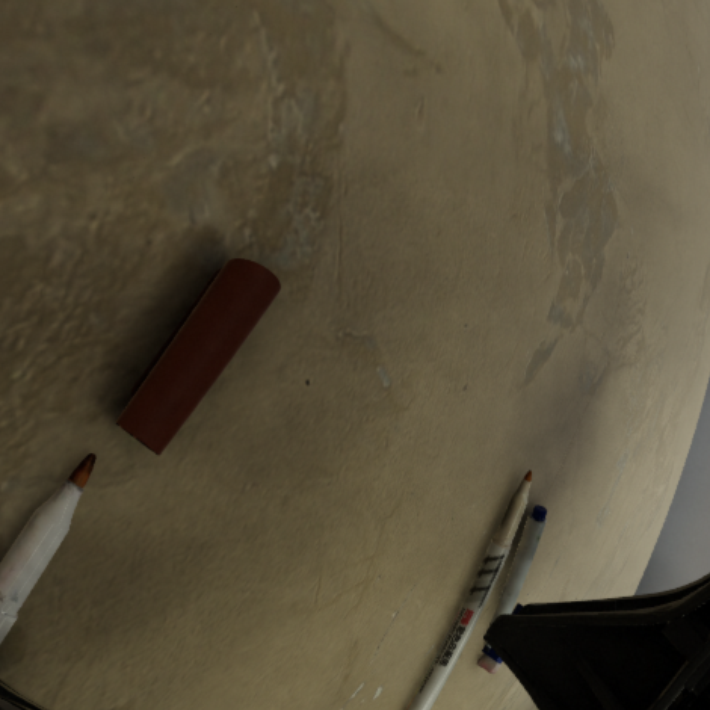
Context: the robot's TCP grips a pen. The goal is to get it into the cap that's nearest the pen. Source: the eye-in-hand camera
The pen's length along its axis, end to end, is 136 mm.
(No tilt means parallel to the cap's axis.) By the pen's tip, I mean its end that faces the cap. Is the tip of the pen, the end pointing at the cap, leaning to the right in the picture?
No
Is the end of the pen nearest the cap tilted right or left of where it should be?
left
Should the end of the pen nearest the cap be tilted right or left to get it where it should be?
right
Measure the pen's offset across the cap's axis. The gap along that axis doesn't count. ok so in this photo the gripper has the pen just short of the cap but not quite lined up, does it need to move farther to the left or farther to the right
farther to the right
